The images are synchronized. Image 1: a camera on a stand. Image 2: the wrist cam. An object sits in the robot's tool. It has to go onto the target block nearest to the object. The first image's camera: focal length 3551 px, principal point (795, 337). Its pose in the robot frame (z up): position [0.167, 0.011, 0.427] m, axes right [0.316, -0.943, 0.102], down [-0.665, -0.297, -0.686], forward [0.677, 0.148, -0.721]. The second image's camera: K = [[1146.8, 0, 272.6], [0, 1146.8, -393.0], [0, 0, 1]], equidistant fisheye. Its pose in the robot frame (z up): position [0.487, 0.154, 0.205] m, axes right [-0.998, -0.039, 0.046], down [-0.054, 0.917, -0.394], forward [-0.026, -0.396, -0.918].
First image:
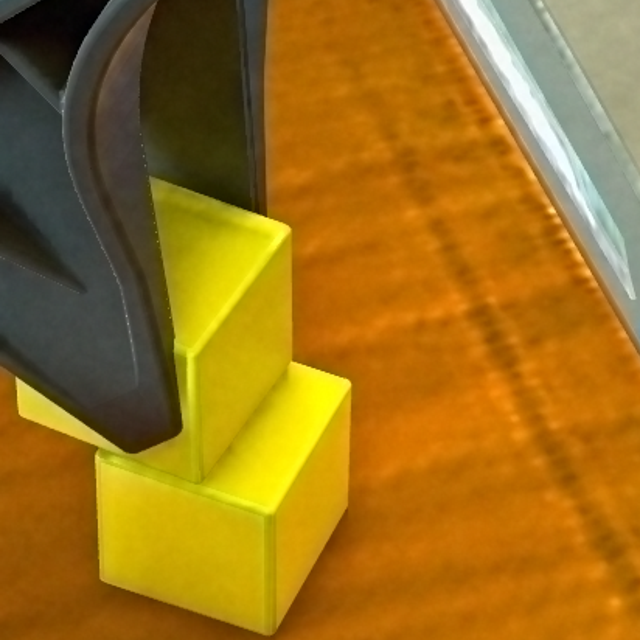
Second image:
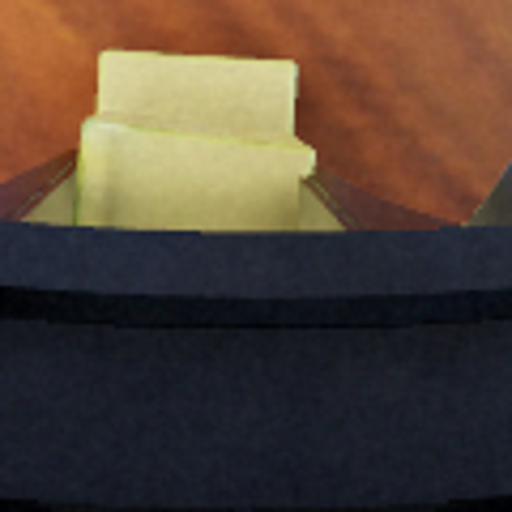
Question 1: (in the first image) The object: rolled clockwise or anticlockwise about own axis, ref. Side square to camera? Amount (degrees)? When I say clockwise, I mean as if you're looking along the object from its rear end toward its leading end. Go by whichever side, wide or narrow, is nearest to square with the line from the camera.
32° clockwise

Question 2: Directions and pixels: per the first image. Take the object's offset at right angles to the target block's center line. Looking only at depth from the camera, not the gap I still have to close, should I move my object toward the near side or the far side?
Toward the near side.

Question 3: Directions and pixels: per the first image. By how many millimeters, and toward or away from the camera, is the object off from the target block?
5.2 mm away from the camera.

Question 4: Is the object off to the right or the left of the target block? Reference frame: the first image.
It's off to the left.

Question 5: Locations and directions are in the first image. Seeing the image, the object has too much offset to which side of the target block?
The left

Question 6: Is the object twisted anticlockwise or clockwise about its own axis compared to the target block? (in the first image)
clockwise

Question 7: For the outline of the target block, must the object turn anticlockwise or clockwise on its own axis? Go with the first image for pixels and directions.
anticlockwise

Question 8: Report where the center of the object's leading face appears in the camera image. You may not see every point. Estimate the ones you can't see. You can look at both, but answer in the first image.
(157, 388)

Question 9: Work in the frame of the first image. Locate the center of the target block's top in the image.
(224, 416)

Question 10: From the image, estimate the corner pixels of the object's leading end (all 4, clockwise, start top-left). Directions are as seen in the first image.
(113, 290), (295, 359), (202, 490), (15, 417)

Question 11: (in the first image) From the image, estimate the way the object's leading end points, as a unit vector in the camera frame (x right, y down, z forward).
[-0.09, 0.67, 0.74]

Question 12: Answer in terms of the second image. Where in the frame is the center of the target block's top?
(193, 149)

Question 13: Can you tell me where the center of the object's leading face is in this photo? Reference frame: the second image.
(187, 221)

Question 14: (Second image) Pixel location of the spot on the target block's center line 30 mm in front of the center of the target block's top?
(187, 165)

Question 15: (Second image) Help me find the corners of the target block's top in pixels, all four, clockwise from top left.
(98, 48), (297, 59), (289, 247), (88, 236)

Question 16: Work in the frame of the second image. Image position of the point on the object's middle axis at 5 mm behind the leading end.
(187, 226)

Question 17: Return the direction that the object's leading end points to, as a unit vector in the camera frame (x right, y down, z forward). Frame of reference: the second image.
[-0.07, 0.39, 0.92]

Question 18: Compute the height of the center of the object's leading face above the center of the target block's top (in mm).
1.0

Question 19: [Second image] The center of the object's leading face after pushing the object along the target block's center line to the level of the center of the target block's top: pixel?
(187, 221)

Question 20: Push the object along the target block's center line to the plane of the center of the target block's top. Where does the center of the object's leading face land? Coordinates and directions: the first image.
(157, 392)

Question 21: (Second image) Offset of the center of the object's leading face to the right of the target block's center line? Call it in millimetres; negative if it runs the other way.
-0.7

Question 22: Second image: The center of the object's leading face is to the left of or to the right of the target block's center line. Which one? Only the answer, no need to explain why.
left
